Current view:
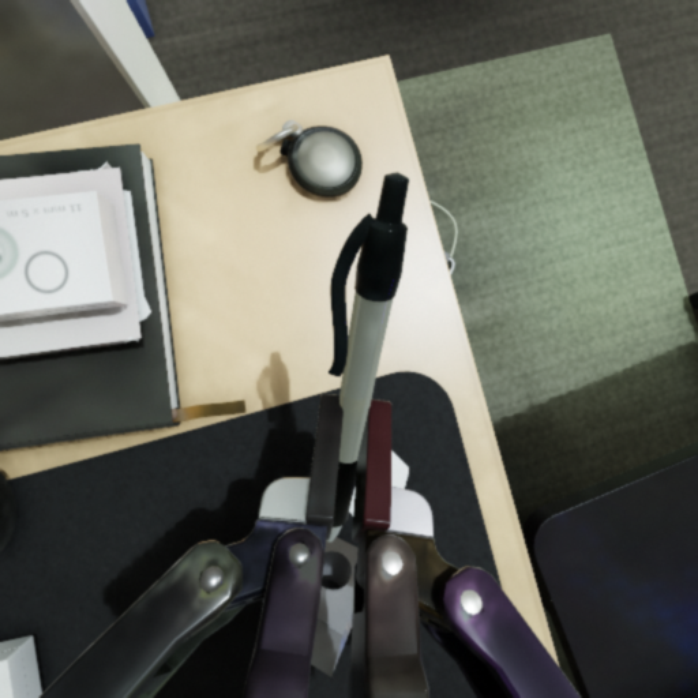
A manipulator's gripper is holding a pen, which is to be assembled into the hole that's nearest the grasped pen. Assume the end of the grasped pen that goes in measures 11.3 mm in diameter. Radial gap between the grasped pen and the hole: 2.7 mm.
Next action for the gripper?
Swing the pen's tail end 5° away from the camera, pivoting on its leading end. Move the pen 4 mm right and 3 mm toward the camera. Then slide it straight in.

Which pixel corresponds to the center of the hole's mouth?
(332, 569)

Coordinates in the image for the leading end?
(329, 537)

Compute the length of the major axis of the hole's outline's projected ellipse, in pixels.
39 px

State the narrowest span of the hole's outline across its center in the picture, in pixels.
37 px

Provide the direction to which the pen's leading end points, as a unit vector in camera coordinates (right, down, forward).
[-0.13, 0.81, 0.57]

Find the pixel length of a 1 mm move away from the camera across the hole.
2.3

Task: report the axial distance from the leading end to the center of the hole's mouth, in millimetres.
16 mm

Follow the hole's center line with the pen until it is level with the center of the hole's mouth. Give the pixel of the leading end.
(325, 560)

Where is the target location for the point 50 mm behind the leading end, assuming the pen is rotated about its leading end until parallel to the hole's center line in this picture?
(346, 451)
